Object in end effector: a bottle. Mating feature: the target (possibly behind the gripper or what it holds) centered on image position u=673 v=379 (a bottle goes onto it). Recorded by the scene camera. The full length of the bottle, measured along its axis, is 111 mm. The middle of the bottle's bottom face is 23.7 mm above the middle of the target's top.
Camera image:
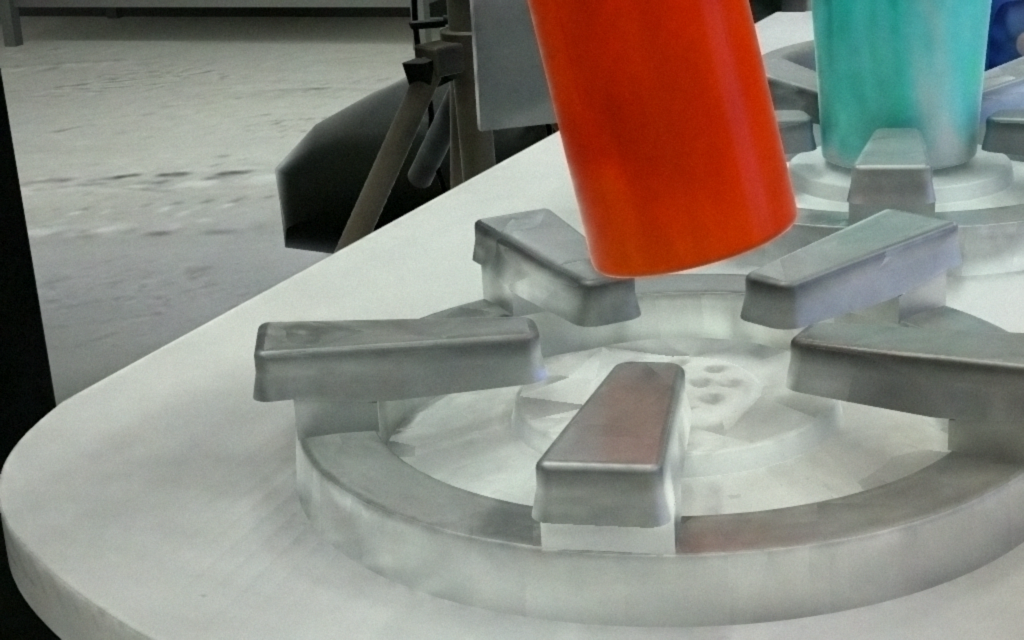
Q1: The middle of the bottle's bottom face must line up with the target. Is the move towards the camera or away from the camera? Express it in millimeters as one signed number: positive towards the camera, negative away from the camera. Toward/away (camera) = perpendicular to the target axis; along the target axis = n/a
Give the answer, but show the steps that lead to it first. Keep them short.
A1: Lower end at (695, 244), target at (673, 379)
Gap along the axis ≈ 23.7 mm
Pushed straight on, it lands at (699, 375)
Its miss has a component of 4.1 px away from the camera
Scale that way ≈ 2.01 px/mm
Offset = 4.1 / 2.01 = 2.0 mm
Final answer: 2.0

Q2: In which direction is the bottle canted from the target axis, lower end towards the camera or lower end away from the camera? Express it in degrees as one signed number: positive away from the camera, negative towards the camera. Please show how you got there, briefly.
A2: If it were straight, the bottle would be seen about 74° from end-on
It's seen about 77° from end-on
Its tail end leans 77 - 74 = 3° away from the camera, so its lower end points towards the camera
Final answer: -3

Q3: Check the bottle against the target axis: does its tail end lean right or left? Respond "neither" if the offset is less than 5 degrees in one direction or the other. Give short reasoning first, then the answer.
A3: Lower end at (695, 244)
30 mm back along its center line: (651, 73)
If it were straight, that would be at (691, 68)
The difference has a component of 39.8 px left
At about 6.08 px/mm, that's 39.8 / 6.08 = 6.5 mm
Its tail end leans asin(6.5 / 30) = 13° that way, so its lower end points right
Final answer: left
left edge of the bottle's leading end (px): (594, 269)
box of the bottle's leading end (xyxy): [594, 209, 799, 280]
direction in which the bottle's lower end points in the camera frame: [0.27, 0.93, 0.24]
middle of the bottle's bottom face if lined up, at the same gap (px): (669, 248)
